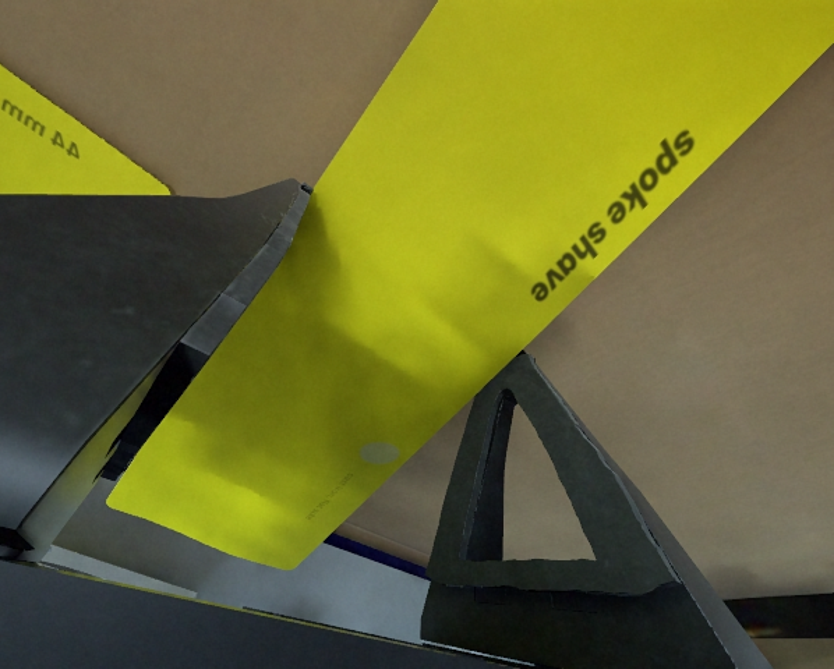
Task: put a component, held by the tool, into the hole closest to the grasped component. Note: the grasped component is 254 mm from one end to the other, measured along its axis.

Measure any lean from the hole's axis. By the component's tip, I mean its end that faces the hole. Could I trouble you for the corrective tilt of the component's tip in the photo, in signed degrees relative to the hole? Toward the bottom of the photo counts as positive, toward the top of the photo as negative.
-21°
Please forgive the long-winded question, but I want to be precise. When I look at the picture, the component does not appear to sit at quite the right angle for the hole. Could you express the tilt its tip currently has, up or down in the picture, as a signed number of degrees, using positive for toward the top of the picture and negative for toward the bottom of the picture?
-21°
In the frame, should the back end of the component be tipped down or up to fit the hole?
down
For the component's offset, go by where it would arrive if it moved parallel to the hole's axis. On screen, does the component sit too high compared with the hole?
No
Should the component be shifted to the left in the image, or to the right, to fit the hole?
It should be shifted to the left.
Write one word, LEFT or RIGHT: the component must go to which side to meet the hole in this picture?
LEFT
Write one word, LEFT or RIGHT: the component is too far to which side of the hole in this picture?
RIGHT
